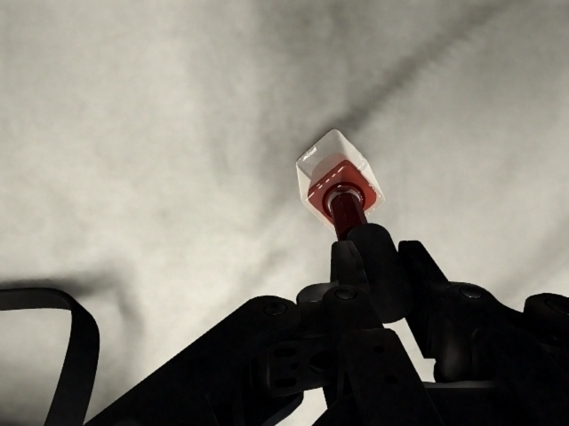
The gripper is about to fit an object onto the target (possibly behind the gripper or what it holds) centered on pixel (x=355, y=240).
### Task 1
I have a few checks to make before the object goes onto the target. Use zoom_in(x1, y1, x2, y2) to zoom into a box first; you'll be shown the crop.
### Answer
zoom_in(300, 200, 430, 330)
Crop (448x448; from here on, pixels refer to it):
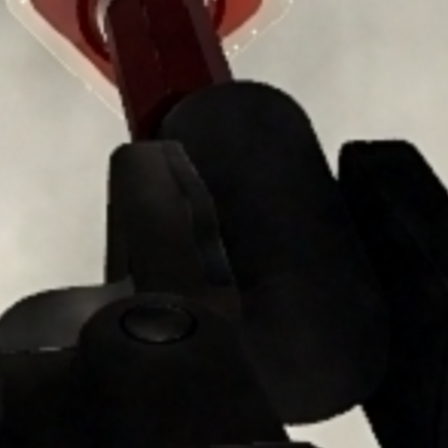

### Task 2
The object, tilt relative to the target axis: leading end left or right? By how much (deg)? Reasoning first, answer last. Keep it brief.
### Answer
Leading end at (233, 150)
30 mm back along its center line: (290, 320)
If it were straight, that would be at (293, 324)
The difference has a component of 1.6 px left
At about 11.41 px/mm, that's 1.6 / 11.41 = 0.1 mm
Its back end leans asin(0.1 / 30) = 0° that way
Answer: 0 degrees

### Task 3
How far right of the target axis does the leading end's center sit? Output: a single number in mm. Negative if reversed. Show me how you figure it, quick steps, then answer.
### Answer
Leading end at (233, 150), target at (191, 139)
Gap along the axis ≈ 4.3 mm
Pushed straight on, it lands at (226, 129)
Its miss has a component of 36.2 px right
Scale that way ≈ 9.5 px/mm
Offset = 36.2 / 9.5 = 3.8 mm
Answer: 3.8

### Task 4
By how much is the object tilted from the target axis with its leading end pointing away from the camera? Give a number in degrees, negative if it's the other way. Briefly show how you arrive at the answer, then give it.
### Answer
If it were straight, the object would be seen about 33° from end-on
It's seen about 32° from end-on
Its back end leans 33 - 32 = 1° towards the camera, so its leading end points away from the camera
Answer: 1
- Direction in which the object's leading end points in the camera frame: [-0.02, -0.45, 0.89]
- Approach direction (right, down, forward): [-0.03, -0.46, 0.89]
